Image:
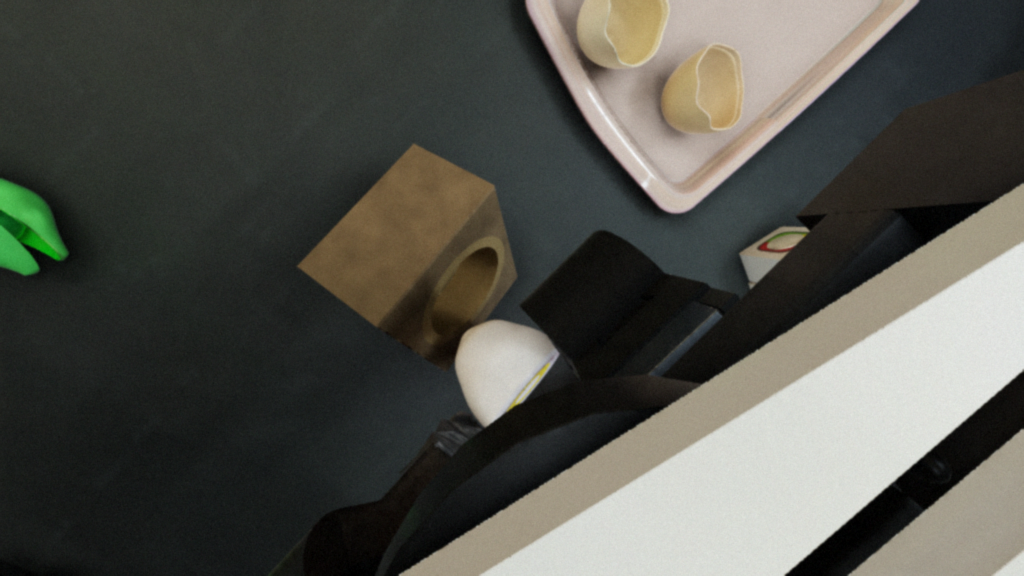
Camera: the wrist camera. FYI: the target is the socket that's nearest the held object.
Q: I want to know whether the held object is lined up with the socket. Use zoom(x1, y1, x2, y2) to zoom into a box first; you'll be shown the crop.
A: zoom(290, 130, 580, 420)
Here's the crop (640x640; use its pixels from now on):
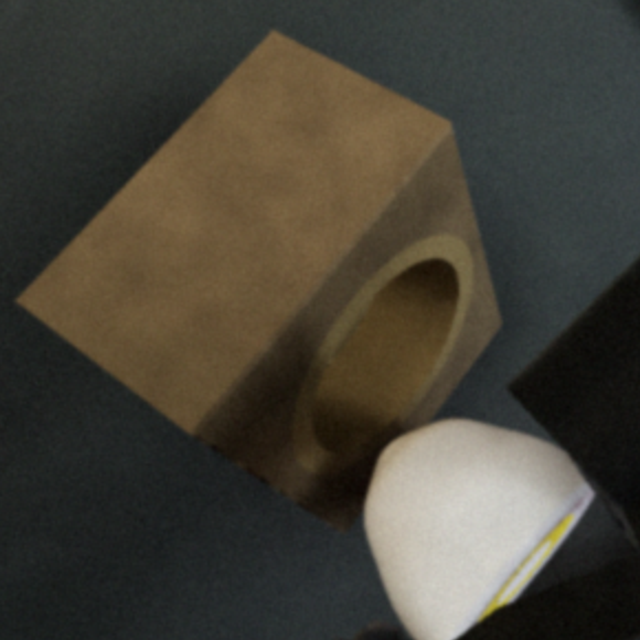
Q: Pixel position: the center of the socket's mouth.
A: [391, 357]
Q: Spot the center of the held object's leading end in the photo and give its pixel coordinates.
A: [387, 448]
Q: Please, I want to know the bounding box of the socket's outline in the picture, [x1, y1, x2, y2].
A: [312, 258, 459, 452]
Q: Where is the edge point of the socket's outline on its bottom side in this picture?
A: [326, 451]
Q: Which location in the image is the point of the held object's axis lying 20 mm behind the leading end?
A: [472, 525]
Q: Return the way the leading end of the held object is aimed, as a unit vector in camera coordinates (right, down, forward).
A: [-0.74, -0.61, 0.28]
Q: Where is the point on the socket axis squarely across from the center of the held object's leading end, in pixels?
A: [432, 384]
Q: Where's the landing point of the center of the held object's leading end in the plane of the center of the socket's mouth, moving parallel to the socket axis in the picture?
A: [346, 420]
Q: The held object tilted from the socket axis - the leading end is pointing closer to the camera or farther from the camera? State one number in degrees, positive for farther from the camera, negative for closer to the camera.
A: -3
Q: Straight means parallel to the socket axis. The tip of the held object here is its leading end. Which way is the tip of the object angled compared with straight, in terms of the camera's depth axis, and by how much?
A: Toward the camera, 3°
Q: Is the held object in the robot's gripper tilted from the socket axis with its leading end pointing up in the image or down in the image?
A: Up
